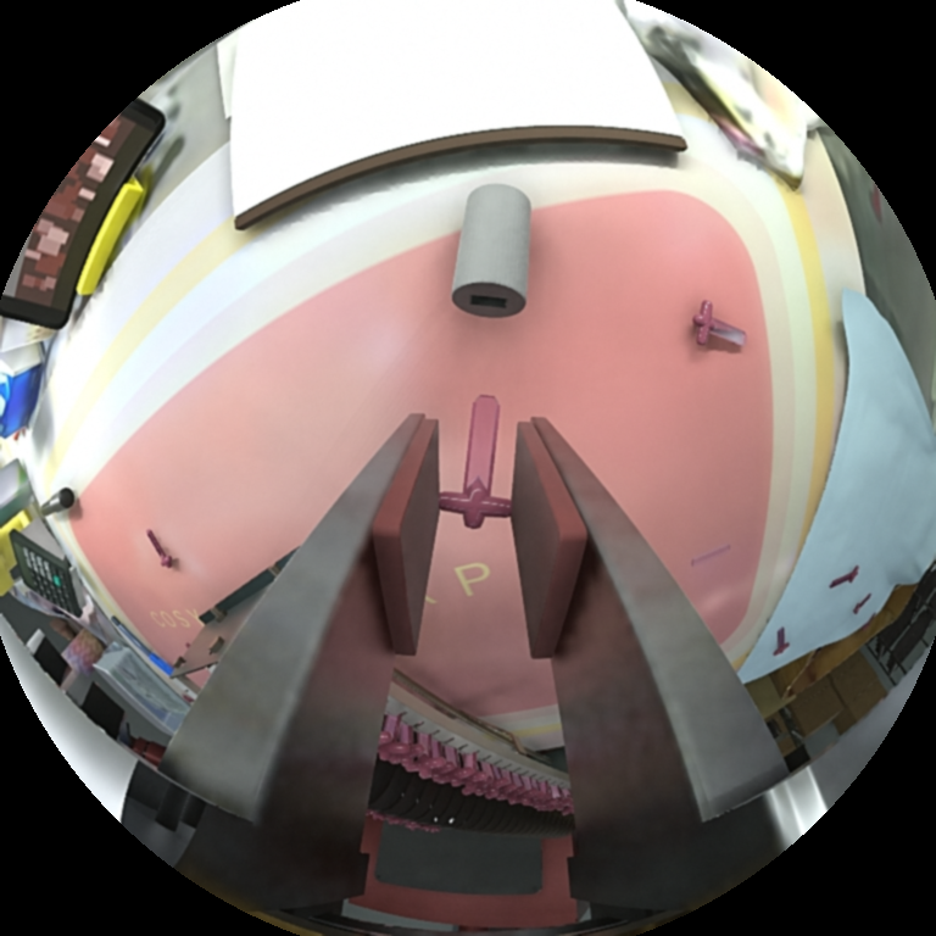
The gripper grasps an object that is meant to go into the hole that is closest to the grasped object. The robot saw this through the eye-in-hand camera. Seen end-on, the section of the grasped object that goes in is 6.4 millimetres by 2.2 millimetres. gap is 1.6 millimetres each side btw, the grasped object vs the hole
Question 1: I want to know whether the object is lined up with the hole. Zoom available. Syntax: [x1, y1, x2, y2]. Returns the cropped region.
[290, 250, 680, 640]
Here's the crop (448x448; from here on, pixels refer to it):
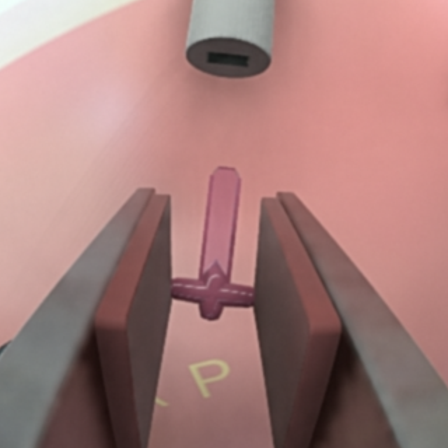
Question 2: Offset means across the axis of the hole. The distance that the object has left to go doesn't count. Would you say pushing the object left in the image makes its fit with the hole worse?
No
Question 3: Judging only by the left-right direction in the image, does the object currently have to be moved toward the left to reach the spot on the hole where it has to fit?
Yes
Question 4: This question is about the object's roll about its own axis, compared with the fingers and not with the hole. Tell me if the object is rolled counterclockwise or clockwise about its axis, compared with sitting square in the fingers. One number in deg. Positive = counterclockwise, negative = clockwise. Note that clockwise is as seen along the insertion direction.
0
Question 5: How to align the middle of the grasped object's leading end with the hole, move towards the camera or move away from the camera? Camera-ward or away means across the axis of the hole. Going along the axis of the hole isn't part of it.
away
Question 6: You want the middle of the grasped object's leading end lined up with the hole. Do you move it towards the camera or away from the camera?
away
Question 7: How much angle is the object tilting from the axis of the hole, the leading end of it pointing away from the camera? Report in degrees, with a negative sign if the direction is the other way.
-1
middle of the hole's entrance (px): (227, 59)
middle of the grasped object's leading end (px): (226, 168)
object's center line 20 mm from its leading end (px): (215, 265)
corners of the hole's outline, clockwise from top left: (207, 51), (249, 56), (247, 66), (207, 62)
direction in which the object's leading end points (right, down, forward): [0.11, -0.99, 0.01]
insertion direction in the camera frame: [0.11, -0.99, 0.02]
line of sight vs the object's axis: 77 deg
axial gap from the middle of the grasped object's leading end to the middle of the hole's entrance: 28 mm
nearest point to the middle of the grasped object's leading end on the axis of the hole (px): (215, 171)
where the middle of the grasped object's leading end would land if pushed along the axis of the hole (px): (238, 51)
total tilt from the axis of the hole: 1 deg
